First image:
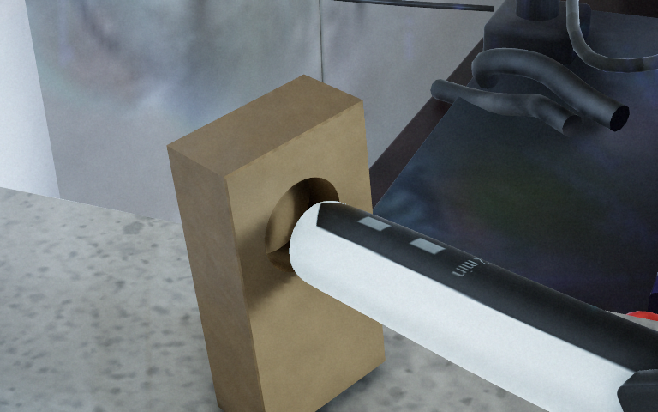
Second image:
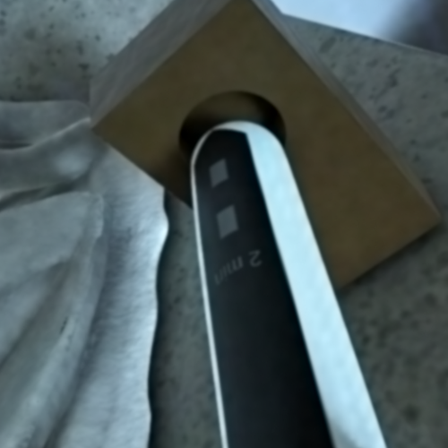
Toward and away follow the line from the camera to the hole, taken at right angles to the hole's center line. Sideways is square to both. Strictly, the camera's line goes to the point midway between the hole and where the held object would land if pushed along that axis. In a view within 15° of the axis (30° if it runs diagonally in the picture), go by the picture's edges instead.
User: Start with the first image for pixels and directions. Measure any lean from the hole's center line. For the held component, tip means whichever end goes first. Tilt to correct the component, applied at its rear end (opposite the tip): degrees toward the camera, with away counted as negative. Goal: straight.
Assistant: -3°

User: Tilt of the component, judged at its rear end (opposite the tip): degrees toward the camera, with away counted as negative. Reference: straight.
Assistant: 3°

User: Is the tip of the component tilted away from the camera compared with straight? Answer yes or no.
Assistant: yes

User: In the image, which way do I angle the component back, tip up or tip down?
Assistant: Tip up

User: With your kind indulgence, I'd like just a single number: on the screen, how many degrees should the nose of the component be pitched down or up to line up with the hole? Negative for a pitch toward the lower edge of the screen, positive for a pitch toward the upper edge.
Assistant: +4°

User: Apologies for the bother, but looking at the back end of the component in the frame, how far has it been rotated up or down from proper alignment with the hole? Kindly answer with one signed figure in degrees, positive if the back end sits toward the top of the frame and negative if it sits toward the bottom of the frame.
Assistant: +4°

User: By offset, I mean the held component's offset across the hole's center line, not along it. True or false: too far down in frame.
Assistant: True
